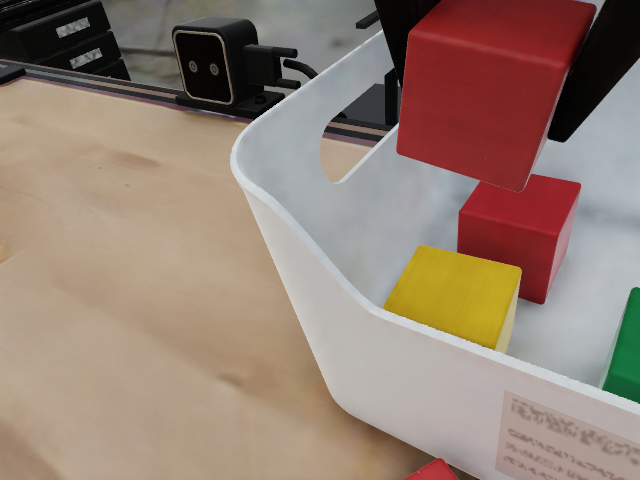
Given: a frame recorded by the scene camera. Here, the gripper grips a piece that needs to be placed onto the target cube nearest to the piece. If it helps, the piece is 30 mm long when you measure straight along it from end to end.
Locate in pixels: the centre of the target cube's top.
(452, 288)
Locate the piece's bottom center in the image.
(476, 140)
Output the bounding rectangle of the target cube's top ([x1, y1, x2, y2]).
[377, 241, 523, 347]
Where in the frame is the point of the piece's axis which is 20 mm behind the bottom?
(494, 63)
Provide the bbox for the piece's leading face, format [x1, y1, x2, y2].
[393, 95, 553, 196]
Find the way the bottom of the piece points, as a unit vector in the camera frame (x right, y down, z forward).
[0.02, 0.68, 0.73]
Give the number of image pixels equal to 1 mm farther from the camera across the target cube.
2.6
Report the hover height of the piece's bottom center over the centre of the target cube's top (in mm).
36.2
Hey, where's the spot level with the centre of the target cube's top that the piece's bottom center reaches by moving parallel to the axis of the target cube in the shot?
(468, 252)
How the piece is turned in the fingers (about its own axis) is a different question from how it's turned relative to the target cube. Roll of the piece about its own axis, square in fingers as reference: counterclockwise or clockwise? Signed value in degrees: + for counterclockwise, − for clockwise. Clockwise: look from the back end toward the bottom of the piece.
-1
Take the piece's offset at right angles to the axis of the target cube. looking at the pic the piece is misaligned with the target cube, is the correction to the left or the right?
to the left
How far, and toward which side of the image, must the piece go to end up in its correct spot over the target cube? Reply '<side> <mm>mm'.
left 3.8mm
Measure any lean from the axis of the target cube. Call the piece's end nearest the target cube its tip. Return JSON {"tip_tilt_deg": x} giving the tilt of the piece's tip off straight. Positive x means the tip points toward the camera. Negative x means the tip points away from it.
{"tip_tilt_deg": -6}
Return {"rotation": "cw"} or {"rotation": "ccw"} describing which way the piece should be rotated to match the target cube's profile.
{"rotation": "ccw"}
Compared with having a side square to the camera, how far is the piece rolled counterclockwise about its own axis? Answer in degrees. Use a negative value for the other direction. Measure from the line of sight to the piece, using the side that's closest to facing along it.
-11
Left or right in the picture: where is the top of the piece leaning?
Right
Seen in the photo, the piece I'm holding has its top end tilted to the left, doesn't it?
No
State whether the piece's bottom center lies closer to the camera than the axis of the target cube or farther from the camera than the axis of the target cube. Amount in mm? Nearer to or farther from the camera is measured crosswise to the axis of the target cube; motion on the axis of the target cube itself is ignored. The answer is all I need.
15.2 mm farther
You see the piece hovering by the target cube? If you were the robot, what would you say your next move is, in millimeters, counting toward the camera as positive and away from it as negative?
+15.2 mm
